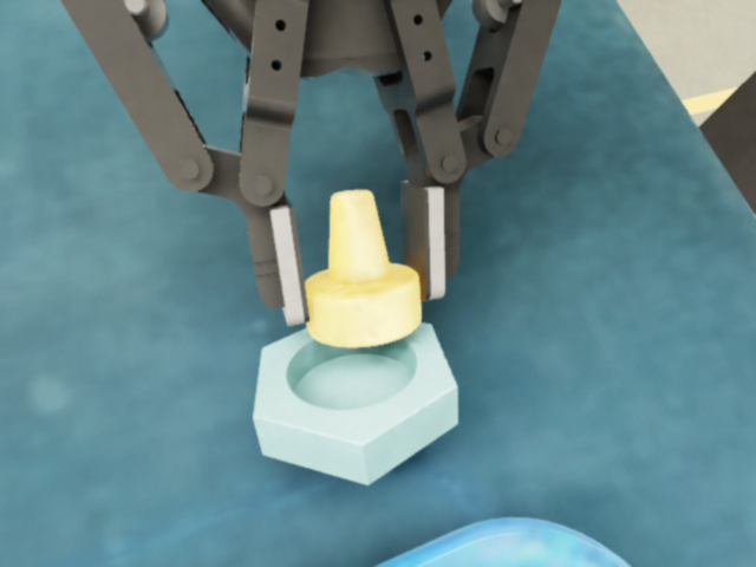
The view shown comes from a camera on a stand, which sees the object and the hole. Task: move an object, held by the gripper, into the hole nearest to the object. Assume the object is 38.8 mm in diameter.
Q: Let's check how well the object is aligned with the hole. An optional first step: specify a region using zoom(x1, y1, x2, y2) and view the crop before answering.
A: zoom(180, 187, 560, 567)
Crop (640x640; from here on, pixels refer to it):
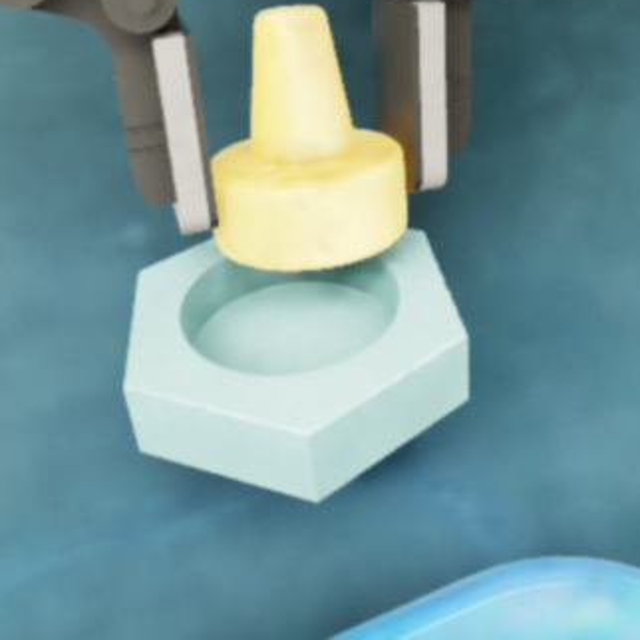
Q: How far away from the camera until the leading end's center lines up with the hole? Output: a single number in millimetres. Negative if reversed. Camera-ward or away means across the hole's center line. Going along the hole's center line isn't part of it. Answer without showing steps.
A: -14.0
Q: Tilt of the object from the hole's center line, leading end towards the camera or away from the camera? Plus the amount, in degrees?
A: 10 degrees towards
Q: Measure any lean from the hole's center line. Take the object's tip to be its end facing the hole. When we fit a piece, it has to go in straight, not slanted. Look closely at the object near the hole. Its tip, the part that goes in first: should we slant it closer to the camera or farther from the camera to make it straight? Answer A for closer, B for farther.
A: B
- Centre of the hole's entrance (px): [289, 299]
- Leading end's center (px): [311, 232]
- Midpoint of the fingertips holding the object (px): [304, 168]
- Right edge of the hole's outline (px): [398, 285]
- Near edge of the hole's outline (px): [296, 374]
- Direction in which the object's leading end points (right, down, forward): [0.09, 0.95, 0.30]
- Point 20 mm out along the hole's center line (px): [277, 209]
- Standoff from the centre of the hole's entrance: 5.3 mm
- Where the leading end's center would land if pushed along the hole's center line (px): [314, 254]
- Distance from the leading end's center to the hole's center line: 15.2 mm
